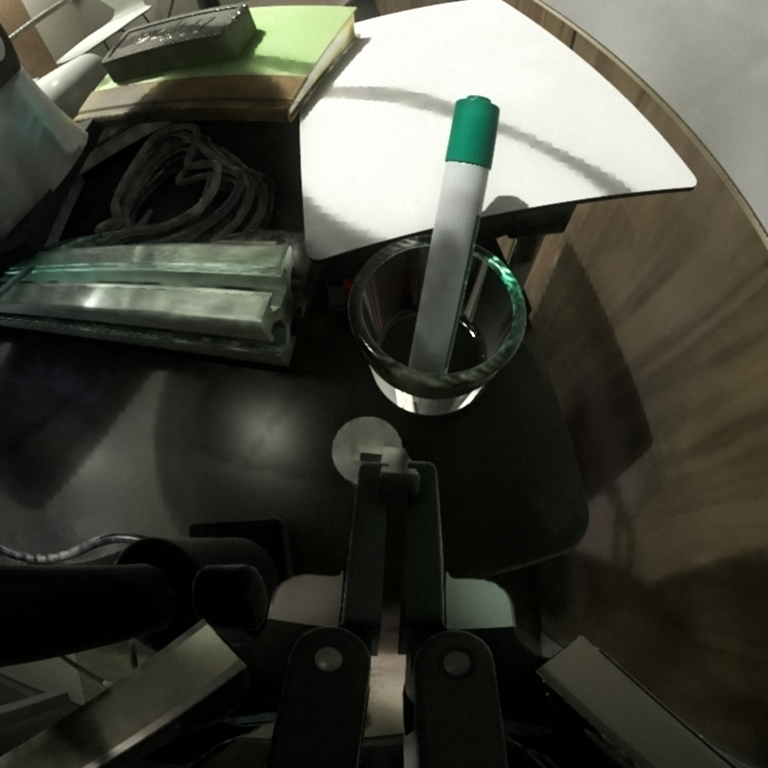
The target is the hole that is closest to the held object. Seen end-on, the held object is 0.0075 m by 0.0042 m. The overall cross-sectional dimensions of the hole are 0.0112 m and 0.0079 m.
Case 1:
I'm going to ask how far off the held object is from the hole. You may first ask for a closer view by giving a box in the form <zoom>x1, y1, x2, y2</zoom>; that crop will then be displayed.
<zoom>340, 380, 490, 530</zoom>
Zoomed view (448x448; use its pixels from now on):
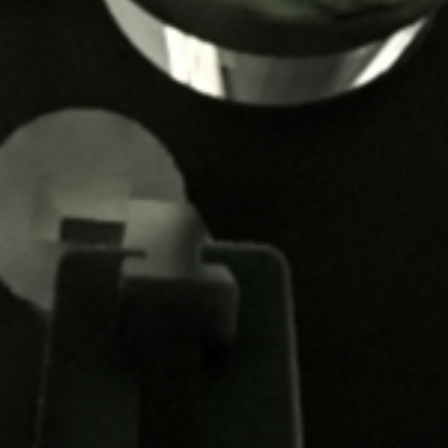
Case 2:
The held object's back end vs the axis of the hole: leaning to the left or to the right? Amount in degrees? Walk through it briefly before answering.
Bottom at (159, 219)
50 mm back along its center line: (174, 291)
If it were straight, that would be at (143, 91)
The difference has a component of 28.5 px to the right
At about 14.26 px/mm, that's 28.5 / 14.26 = 2.0 mm
Its back end leans asin(2.0 / 50) = 2° that way, so its bottom points to the left
Answer: 2 degrees right
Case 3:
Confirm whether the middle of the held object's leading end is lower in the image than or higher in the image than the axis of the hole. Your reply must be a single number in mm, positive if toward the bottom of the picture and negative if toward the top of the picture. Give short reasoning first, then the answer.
Bottom at (159, 219), hole at (80, 209)
Gap along the axis ≈ 3.6 mm
Pushed straight in, it lands at (160, 225)
Its miss has a component of 16.4 px toward the bottom of the picture
Scale that way ≈ 8.48 px/mm
Offset = 16.4 / 8.48 = 1.9 mm
Answer: 1.9
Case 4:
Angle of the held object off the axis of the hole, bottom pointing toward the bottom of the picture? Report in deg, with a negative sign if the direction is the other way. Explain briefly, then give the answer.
Bottom at (159, 219)
50 mm back along its center line: (174, 291)
If it were straight, that would be at (143, 91)
The difference has a component of 195.7 px toward the bottom of the picture
At about 13.91 px/mm, that's 195.7 / 13.91 = 14.1 mm
Its back end leans asin(14.1 / 50) = 16° that way, so its bottom points toward the top of the picture
Answer: -16
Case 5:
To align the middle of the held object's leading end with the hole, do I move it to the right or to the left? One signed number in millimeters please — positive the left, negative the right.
9.3
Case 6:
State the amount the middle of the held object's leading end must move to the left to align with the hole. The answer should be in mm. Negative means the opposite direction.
9.3
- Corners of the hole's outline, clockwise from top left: (36, 171), (131, 180), (124, 247), (28, 238)
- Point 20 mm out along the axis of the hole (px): (62, 171)
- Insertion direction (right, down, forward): [0.05, 0.35, 0.93]
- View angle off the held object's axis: 6 degrees
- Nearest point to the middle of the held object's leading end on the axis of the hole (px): (77, 203)
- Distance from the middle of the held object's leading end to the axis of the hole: 9.5 mm
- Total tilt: 17 degrees
